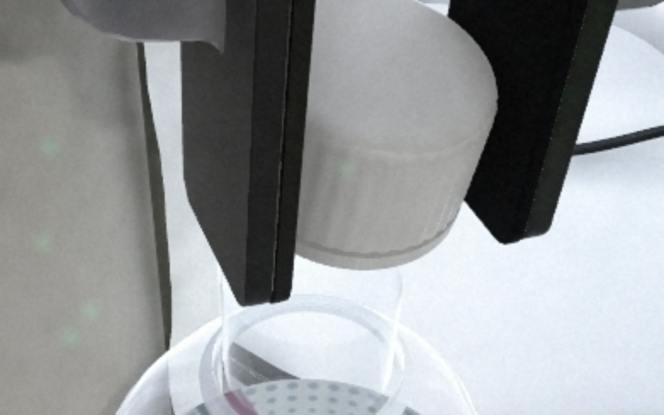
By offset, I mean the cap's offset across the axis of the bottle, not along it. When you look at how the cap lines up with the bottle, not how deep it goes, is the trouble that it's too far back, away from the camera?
Yes
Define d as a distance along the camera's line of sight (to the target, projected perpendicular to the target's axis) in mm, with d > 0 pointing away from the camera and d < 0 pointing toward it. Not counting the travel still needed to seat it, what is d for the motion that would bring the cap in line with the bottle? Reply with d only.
-5
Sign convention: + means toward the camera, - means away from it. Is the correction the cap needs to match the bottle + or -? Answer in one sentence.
The correction is +.
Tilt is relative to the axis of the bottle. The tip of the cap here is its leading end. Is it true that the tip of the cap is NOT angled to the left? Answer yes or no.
no
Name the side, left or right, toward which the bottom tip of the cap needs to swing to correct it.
right
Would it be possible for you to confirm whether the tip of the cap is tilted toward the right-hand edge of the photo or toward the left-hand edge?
It is tilted toward the left-hand edge.
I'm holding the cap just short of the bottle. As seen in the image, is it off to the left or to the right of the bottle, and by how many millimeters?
To the right, 3 mm
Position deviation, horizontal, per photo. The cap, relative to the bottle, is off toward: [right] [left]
Right
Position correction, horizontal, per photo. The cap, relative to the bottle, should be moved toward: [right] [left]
Left
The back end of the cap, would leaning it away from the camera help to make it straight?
Yes
